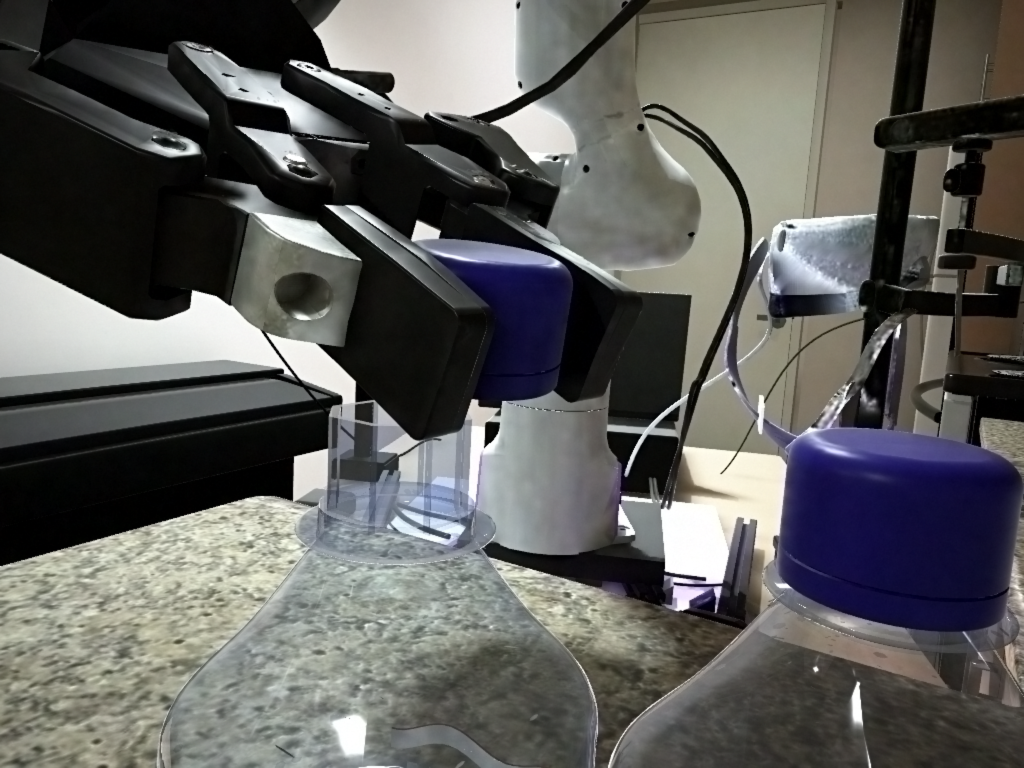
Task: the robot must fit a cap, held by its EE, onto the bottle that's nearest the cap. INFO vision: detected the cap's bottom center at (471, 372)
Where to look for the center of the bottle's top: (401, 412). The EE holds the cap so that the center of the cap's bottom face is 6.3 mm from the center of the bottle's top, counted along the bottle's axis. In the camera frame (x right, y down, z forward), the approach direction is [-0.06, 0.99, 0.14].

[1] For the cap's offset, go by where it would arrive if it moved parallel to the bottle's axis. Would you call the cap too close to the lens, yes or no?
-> No
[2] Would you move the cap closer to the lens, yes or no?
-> Yes
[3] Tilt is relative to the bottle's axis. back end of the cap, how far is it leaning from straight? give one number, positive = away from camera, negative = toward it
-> -9°
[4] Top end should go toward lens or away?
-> away
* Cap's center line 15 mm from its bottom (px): (482, 285)
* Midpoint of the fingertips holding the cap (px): (542, 368)
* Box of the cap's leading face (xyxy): [385, 348, 556, 401]
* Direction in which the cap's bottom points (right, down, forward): [-0.14, 0.95, 0.29]
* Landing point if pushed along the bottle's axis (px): (469, 408)
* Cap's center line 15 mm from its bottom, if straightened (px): (475, 283)
